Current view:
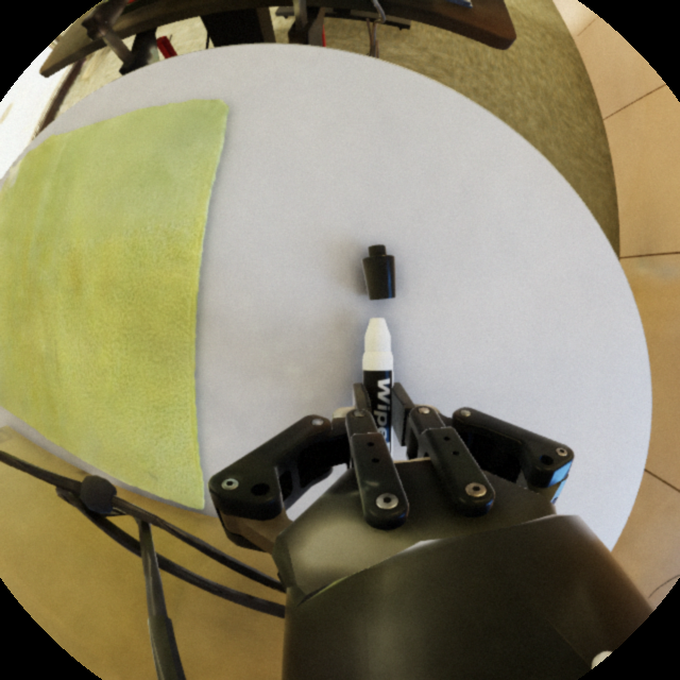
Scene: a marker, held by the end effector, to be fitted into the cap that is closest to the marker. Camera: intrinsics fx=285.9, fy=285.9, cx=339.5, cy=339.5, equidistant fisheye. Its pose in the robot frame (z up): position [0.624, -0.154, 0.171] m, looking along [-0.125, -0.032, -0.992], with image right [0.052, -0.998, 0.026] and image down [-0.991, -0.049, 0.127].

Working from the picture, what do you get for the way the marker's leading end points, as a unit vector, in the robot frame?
[0.99, 0.05, -0.15]
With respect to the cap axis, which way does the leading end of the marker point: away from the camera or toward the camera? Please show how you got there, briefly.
Leading end at [377, 318]
50 mm back along its center line: [377, 406]
If it were straight, that would be at [384, 402]
The difference has a component of 5.7 px toward the camera
At about 0.63 px/mm, that's 5.7 / 0.63 = 9.0 mm
Its rear end leans asin(9.0 / 50) = 10° that way, so its leading end points away from the camera
So: Away
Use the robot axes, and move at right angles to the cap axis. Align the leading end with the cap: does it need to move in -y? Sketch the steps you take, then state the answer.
Move right ≈ 4.0 mm, along [0.16, -0.97, 0.16]
Move away from the camera ≈ 2.1 mm, along [0.04, -0.16, -0.99]
y: 4.0 × -0.97 + 2.1 × -0.16 = -4.2 mm
So: Yes
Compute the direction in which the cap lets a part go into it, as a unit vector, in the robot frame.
[0.99, 0.16, 0.01]
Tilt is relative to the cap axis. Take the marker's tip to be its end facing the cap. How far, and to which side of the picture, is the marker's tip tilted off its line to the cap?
4° to the right
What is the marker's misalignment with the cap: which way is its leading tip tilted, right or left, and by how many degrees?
Right, 4 degrees
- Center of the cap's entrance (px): [382, 298]
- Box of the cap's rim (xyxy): [369, 297, 395, 299]
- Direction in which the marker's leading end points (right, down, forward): [-0.01, -1.00, 0.02]
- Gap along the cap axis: 11.1 mm
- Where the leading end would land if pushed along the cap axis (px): [375, 299]
